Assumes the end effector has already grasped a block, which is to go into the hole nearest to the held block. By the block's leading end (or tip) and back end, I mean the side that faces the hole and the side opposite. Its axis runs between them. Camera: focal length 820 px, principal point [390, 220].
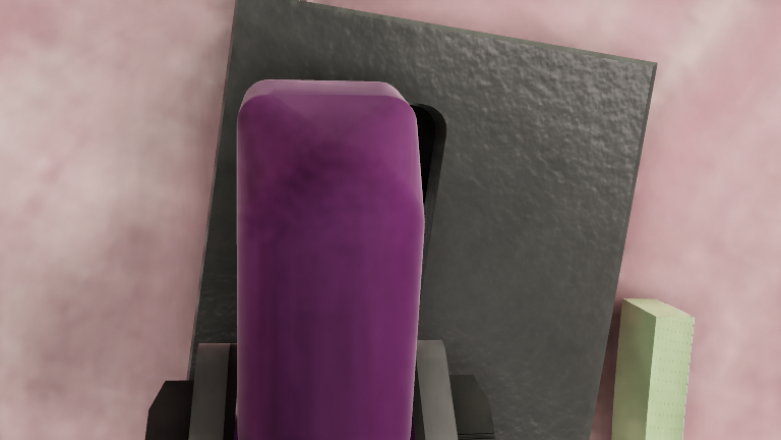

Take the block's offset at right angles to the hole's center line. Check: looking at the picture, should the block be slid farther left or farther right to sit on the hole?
Farther right

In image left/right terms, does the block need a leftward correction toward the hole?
No

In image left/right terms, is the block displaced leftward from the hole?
Yes

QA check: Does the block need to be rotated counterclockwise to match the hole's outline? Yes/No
No

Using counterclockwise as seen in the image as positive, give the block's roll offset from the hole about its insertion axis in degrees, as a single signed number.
7

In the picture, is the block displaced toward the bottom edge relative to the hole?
No

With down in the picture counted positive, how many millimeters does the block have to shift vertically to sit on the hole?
4.1 mm

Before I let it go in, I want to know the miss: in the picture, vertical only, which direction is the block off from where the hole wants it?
Up

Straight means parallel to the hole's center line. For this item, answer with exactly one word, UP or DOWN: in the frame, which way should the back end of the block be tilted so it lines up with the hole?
UP

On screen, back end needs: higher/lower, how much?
Higher, 10°
